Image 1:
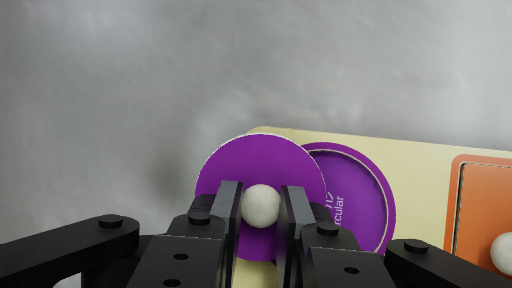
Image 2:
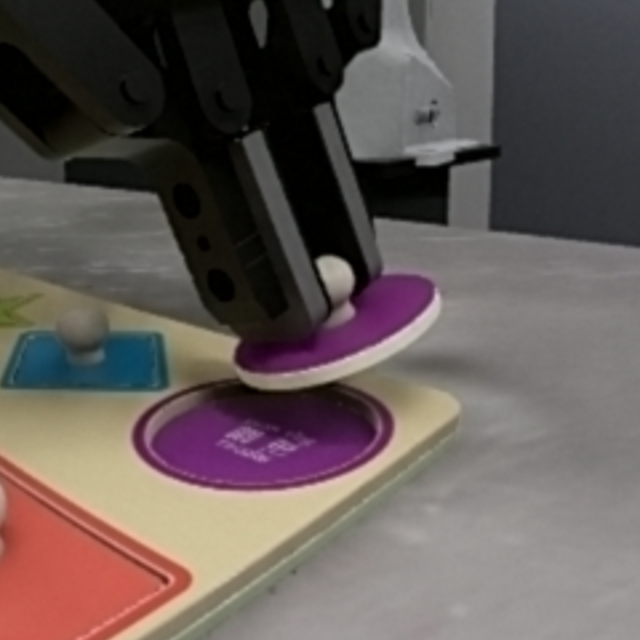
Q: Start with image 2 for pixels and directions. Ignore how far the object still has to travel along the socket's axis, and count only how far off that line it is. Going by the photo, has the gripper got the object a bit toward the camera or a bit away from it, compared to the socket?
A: A bit away from the camera, 12.9 mm.

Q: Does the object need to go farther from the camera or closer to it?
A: Closer to the camera, by 12.9 mm.

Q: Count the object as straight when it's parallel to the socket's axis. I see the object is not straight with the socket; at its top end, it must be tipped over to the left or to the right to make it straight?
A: It must be tipped to the right.

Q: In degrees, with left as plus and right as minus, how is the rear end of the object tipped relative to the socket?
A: +18°

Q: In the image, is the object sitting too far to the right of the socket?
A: Yes
